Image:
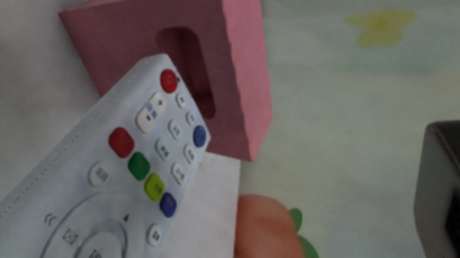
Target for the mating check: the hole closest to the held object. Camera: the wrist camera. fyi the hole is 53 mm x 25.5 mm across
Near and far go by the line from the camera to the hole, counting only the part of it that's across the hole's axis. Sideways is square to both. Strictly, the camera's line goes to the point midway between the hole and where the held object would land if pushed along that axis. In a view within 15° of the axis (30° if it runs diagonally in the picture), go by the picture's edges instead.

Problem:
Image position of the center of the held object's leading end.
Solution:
[178, 98]
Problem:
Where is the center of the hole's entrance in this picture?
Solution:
[186, 77]
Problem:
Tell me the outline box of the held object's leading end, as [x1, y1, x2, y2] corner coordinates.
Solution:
[145, 52, 209, 134]
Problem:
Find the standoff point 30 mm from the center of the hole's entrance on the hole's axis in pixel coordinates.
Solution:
[151, 111]
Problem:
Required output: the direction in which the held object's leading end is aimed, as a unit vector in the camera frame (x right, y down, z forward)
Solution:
[0.39, -0.62, 0.68]
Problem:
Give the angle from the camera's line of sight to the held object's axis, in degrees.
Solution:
49°
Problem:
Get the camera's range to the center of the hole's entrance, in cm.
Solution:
13.0 cm
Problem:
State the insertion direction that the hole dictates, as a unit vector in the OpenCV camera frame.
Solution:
[0.50, -0.55, 0.67]
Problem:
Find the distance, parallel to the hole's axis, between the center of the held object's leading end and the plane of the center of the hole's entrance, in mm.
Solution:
16.0 mm
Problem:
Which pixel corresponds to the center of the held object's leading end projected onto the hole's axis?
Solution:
[169, 94]
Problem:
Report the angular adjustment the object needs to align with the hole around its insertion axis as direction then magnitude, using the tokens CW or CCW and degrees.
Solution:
CW 8
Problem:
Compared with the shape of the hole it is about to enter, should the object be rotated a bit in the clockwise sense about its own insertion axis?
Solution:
Yes
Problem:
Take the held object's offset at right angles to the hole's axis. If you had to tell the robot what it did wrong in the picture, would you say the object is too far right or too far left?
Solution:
I'd say it's too far right.
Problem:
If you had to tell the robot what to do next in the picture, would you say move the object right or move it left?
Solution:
I'd say move it left.
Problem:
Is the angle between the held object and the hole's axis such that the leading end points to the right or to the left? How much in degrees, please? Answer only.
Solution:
Left, 7°
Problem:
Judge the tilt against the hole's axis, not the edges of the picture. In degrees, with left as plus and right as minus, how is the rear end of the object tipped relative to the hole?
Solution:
-7°
